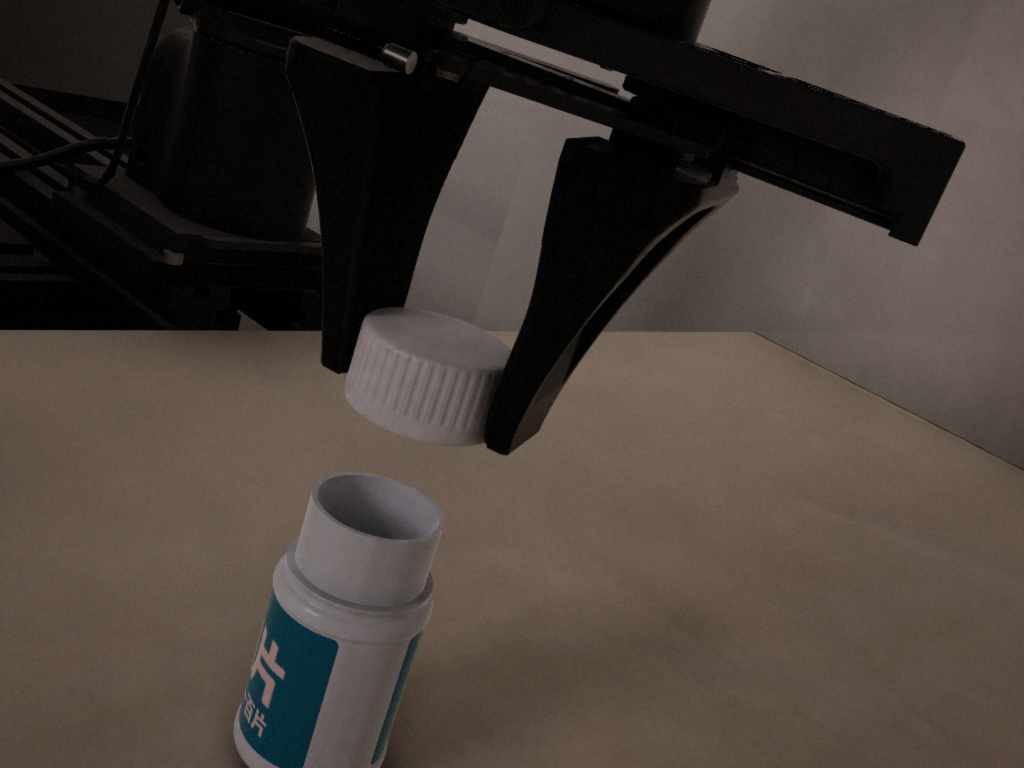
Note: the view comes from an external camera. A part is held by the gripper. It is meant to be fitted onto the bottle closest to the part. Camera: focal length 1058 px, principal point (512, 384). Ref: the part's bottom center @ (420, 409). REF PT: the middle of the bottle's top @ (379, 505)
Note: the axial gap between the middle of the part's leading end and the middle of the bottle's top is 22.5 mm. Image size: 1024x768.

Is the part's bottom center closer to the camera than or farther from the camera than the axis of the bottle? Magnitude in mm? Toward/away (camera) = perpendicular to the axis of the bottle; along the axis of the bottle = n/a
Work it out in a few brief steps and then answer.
Bottom at (420, 409), bottle at (379, 505)
Gap along the axis ≈ 22.5 mm
Pushed straight on, it lands at (394, 495)
Its miss has a component of 14.2 px farther from the camera
Scale that way ≈ 1.97 px/mm
Offset = 14.2 / 1.97 = 7.2 mm
Answer: Farther, 7.2 mm
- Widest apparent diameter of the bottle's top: 137 px
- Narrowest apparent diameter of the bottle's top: 63 px
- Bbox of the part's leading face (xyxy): [343, 375, 496, 447]
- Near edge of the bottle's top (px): (369, 537)
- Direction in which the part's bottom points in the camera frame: [-0.30, 0.90, 0.33]
